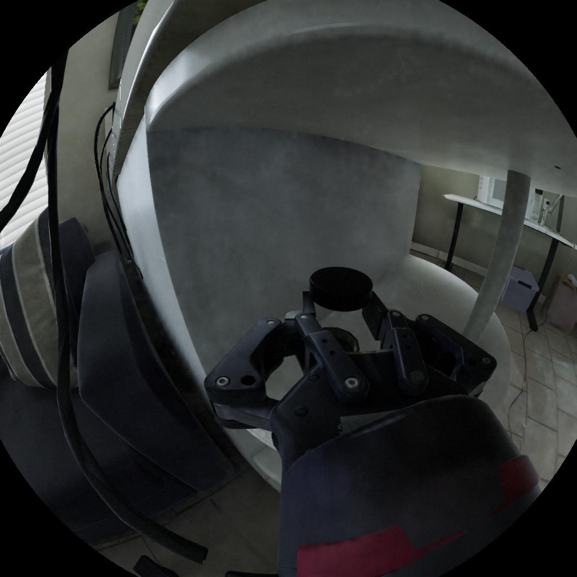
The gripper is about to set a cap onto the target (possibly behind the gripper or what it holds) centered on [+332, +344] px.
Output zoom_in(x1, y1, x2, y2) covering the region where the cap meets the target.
zoom_in(270, 250, 400, 380)
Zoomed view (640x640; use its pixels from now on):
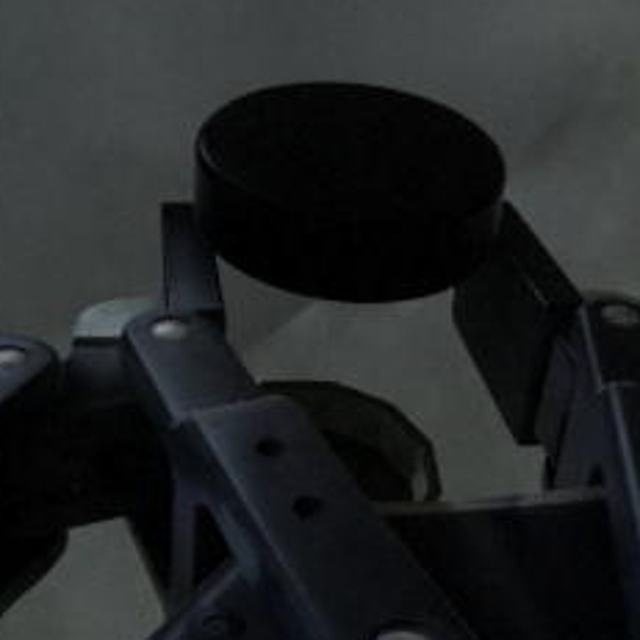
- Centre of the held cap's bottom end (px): (345, 215)
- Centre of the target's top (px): (309, 466)
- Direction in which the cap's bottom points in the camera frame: [0.02, 0.87, 0.49]
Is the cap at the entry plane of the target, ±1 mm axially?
No
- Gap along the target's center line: 27.3 mm
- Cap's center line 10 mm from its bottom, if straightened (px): (351, 156)
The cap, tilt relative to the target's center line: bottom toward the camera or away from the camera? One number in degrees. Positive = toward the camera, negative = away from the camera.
+1
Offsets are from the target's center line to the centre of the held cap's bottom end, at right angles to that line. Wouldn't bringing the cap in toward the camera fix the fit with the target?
Yes
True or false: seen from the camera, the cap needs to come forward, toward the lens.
True
